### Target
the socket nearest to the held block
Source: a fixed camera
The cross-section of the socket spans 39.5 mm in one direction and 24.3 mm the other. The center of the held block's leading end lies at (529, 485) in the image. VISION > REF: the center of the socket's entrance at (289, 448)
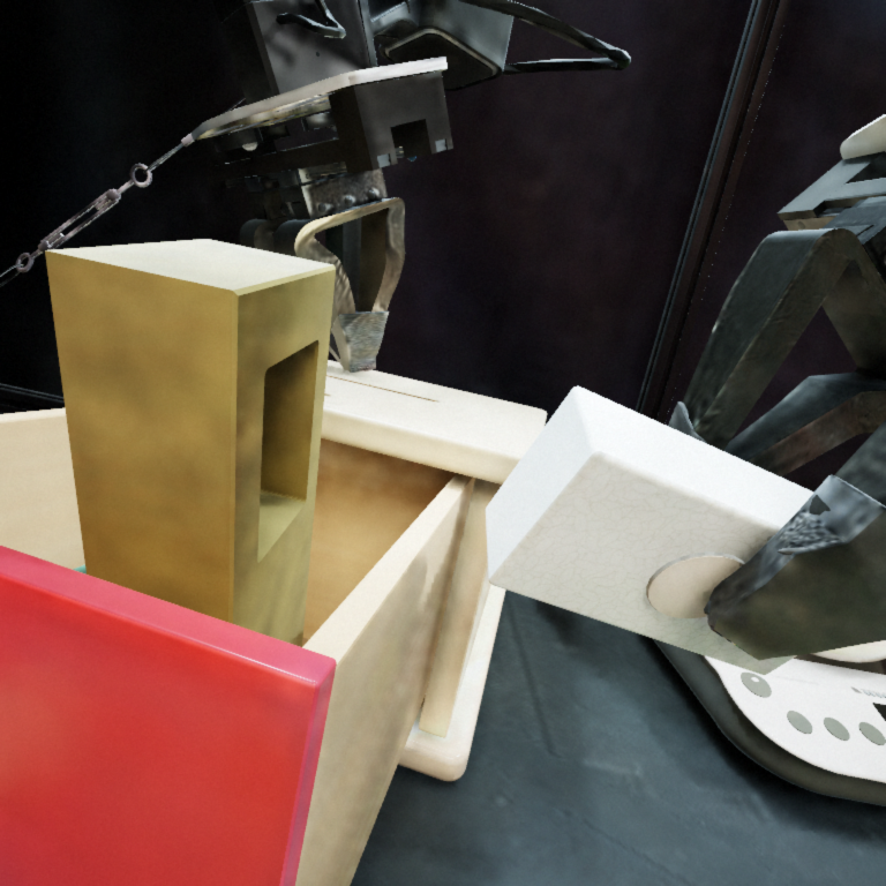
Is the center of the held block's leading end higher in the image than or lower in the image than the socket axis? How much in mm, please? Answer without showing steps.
higher, 3.6 mm
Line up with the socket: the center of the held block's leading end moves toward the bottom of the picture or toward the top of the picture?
down
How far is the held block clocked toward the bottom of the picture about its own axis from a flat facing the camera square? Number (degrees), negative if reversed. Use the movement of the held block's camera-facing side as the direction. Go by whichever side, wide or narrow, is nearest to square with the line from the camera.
36
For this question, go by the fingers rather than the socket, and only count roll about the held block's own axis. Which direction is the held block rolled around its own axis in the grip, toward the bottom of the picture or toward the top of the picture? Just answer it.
down
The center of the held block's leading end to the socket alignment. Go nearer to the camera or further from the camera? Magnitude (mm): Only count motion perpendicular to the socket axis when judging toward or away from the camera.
further, 0.9 mm
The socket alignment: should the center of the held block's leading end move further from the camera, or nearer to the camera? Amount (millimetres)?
further, 0.9 mm
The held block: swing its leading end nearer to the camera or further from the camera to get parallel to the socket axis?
further
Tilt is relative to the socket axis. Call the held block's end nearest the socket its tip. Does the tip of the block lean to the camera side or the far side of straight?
It leans to the camera side, by 18°.
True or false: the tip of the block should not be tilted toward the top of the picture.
True
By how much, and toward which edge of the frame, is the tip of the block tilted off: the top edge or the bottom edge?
7° toward the top edge
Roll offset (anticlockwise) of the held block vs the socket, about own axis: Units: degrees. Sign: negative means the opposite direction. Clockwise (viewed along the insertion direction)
11
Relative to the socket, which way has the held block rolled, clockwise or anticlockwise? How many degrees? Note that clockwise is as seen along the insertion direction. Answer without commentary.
anticlockwise, 11 degrees
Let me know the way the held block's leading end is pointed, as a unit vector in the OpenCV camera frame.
[-0.91, -0.36, -0.23]
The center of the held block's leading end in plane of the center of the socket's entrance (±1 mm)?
no
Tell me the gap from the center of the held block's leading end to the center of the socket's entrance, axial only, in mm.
47.5 mm
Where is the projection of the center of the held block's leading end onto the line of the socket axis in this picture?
(525, 503)
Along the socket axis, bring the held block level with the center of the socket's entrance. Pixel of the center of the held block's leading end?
(292, 430)
